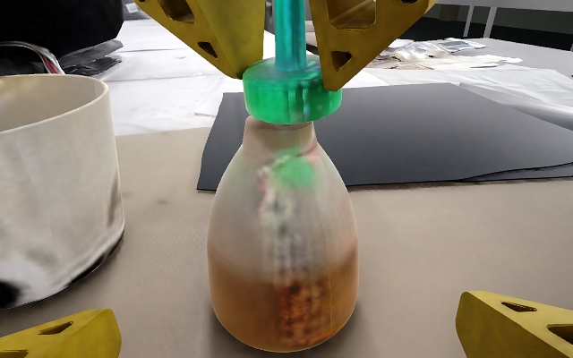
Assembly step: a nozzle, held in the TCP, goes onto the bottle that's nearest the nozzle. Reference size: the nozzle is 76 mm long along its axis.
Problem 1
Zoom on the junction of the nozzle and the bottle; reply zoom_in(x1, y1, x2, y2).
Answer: zoom_in(180, 0, 390, 210)
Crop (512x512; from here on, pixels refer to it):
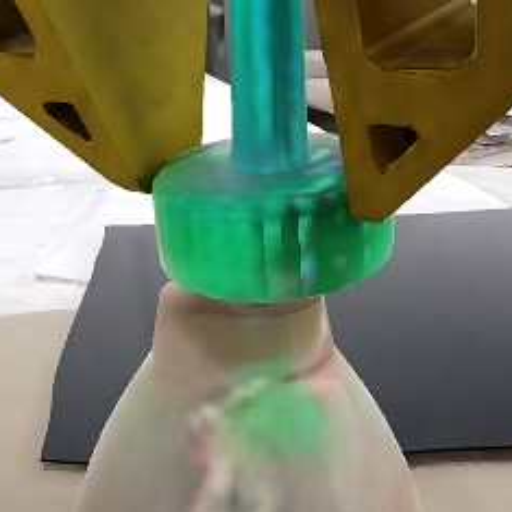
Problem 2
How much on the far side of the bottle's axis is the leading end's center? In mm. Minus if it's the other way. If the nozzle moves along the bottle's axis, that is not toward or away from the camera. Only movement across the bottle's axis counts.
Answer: -4.6
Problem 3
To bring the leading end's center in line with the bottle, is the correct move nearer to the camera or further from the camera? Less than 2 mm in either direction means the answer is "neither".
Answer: Further
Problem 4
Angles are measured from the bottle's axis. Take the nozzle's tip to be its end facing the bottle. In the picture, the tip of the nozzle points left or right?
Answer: right
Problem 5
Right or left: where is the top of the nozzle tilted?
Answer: left
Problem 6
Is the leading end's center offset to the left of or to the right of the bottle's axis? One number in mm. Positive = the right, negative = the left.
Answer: 5.1
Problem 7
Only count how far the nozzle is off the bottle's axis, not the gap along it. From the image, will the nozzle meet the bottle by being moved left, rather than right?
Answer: Yes
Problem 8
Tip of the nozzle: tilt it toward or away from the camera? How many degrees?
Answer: Toward, 6°
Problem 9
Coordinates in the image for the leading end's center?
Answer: (276, 253)
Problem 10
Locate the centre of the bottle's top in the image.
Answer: (241, 290)
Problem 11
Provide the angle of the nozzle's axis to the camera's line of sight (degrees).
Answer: 67 deg
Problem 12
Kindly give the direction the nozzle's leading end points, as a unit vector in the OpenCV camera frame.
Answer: [0.08, 0.81, 0.58]
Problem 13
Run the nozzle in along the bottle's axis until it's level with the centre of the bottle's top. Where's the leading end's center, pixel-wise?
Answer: (276, 301)
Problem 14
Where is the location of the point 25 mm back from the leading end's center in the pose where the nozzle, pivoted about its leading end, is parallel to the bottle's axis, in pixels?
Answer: (276, 55)
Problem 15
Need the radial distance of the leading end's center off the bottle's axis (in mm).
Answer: 6.8 mm
